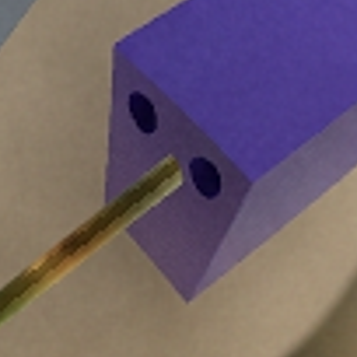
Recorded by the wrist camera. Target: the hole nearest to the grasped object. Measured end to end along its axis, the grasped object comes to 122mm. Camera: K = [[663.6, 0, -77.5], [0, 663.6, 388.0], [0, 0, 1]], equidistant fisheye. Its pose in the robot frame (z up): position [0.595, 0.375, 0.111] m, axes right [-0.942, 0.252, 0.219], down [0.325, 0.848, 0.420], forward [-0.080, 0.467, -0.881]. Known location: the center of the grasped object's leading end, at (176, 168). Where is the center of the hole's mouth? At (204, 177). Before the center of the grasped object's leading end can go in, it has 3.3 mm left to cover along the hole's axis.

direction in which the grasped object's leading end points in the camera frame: [0.77, -0.60, -0.20]
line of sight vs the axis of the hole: 64.4°
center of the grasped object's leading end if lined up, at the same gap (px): (186, 191)
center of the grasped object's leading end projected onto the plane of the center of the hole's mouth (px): (195, 154)
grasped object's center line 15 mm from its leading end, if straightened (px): (82, 237)
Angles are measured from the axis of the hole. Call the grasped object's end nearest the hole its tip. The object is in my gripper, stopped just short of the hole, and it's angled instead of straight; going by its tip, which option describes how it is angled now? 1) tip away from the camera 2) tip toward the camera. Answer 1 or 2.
2
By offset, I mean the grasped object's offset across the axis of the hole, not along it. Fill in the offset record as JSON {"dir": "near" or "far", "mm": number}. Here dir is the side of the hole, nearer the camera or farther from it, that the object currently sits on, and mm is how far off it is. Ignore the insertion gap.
{"dir": "near", "mm": 2}
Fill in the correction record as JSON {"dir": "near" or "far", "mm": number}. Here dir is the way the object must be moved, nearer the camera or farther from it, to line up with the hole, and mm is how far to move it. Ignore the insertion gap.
{"dir": "far", "mm": 2}
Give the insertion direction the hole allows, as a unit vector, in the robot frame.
[-0.94, -0.34, 0.00]
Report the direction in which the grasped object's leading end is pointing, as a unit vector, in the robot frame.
[-0.91, -0.41, 0.09]
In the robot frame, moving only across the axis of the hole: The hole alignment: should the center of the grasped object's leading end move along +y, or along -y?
+y
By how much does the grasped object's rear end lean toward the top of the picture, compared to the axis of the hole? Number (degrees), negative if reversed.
-1.4
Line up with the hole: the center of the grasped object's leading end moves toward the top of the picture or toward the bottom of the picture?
down
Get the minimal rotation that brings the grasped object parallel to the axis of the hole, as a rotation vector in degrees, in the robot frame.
[2, -5, -4]
